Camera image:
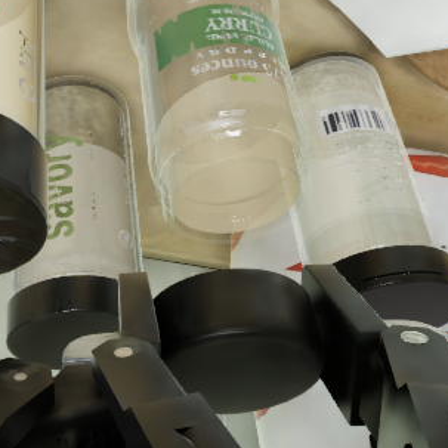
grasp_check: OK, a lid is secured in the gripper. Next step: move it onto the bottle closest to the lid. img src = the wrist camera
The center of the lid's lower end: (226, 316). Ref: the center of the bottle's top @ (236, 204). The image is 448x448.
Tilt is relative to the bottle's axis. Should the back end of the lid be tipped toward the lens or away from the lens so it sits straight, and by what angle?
Away from the lens, 6°
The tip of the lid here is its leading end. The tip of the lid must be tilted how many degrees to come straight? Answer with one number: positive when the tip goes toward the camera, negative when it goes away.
+6°
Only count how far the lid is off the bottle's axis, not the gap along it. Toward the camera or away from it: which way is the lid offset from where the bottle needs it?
Away
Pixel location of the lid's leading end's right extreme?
(311, 303)
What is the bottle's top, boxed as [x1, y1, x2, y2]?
[162, 157, 312, 244]
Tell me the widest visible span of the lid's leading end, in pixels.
169
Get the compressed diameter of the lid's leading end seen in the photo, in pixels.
89
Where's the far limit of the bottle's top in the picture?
(242, 242)
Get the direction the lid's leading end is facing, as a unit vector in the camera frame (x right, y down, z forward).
[-0.03, -0.78, 0.62]
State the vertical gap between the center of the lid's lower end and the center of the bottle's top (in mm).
25.7
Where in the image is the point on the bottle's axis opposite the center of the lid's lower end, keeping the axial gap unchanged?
(253, 295)
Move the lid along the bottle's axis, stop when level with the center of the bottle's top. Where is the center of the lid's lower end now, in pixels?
(212, 228)
